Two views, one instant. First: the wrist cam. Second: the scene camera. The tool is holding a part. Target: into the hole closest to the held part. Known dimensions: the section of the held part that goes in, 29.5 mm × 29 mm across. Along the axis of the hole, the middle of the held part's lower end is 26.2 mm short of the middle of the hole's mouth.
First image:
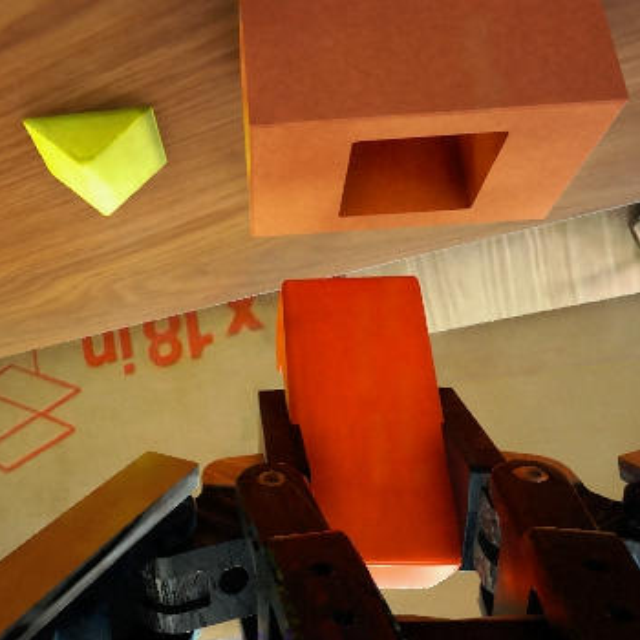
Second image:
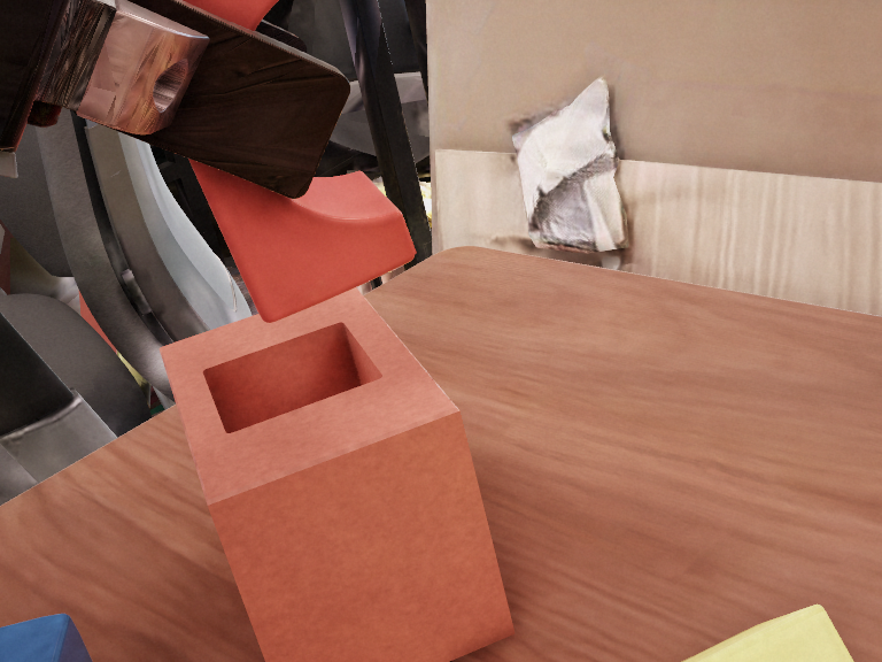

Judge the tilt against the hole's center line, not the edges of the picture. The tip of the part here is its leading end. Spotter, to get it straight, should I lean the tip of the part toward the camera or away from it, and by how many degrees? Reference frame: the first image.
Toward the camera, 6°
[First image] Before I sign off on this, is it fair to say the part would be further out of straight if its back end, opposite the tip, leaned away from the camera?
No
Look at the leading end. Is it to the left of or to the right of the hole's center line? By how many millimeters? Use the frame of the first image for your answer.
20.2 mm left
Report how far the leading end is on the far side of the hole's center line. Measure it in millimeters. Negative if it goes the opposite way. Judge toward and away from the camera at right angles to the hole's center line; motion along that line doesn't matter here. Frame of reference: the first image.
+6.8
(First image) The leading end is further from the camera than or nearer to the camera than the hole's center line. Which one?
Further
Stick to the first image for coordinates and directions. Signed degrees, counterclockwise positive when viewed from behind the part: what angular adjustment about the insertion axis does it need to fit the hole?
+2
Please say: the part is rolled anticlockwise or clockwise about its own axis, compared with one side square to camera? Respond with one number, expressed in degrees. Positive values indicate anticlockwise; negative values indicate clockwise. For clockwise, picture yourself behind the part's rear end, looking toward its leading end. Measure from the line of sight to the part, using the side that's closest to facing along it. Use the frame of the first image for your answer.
-10
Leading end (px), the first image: (341, 306)
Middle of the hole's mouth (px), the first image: (416, 177)
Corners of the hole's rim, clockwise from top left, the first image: (352, 141), (510, 130), (470, 208), (337, 217)
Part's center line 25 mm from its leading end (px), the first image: (352, 408)
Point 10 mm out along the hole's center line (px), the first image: (422, 216)
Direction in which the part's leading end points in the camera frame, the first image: [-0.01, -0.89, 0.46]
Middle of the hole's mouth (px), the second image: (288, 373)
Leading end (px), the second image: (326, 267)
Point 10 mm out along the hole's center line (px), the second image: (275, 330)
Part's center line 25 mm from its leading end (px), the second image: (274, 142)
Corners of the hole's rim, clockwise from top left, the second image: (201, 370), (342, 321), (384, 377), (226, 434)
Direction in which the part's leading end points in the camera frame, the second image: [0.31, 0.84, 0.45]
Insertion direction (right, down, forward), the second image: [0.22, 0.88, 0.42]
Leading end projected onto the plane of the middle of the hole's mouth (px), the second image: (361, 391)
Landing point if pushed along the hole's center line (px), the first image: (330, 207)
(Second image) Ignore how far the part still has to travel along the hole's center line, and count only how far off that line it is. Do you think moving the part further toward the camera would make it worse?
Yes
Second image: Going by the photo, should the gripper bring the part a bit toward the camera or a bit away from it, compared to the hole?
A bit away from the camera, 17.1 mm.
